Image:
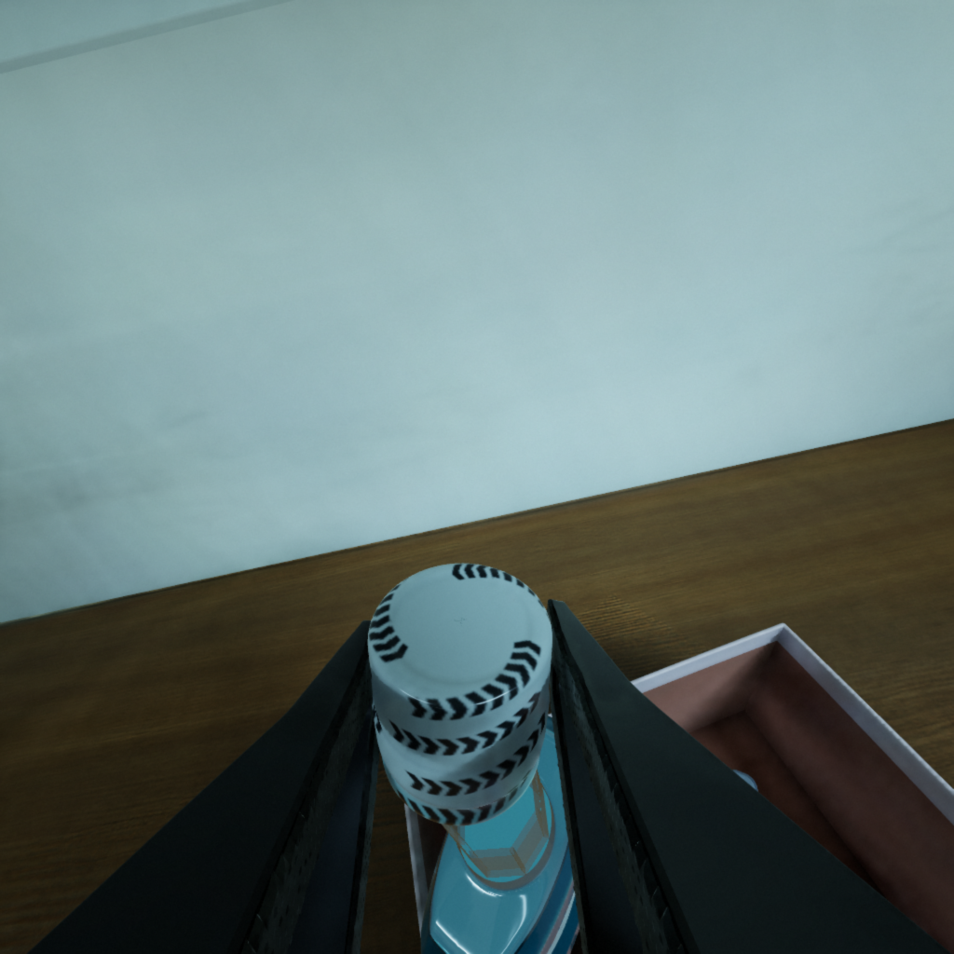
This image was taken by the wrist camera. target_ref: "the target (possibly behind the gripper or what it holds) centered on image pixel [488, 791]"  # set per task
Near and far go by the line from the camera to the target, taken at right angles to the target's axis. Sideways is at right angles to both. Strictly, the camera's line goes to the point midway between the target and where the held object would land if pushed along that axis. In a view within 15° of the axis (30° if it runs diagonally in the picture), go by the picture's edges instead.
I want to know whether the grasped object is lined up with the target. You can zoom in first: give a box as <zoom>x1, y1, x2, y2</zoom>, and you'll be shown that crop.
<zoom>310, 550, 670, 910</zoom>
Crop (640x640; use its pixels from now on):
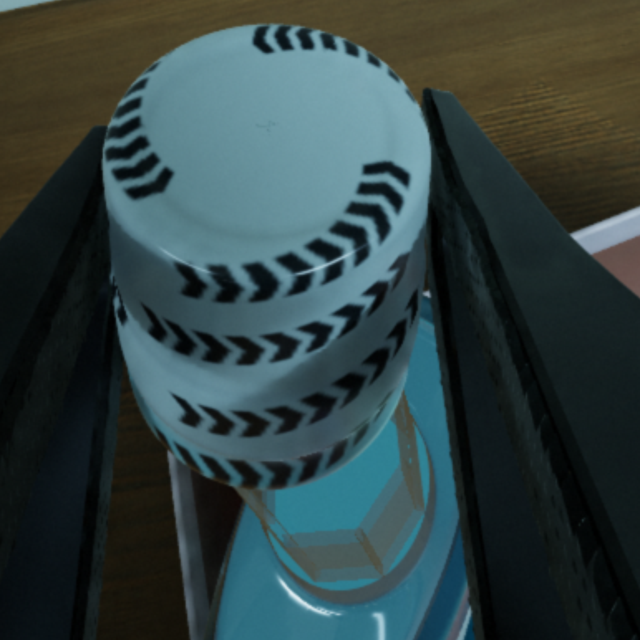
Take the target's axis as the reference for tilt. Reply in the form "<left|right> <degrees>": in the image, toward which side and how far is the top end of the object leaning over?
right 15
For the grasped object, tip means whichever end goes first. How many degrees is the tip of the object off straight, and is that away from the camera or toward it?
3°, toward the camera
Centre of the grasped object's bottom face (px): (269, 329)
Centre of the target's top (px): (317, 429)
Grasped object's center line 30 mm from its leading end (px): (267, 152)
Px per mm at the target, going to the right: 7.7
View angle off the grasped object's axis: 30 deg
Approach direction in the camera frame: [0.18, 0.76, 0.63]
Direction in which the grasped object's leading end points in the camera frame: [-0.01, 0.87, 0.49]
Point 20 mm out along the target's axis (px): (291, 380)
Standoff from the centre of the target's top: 30.7 mm
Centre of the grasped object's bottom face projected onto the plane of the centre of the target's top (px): (313, 412)
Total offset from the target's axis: 2.2 mm
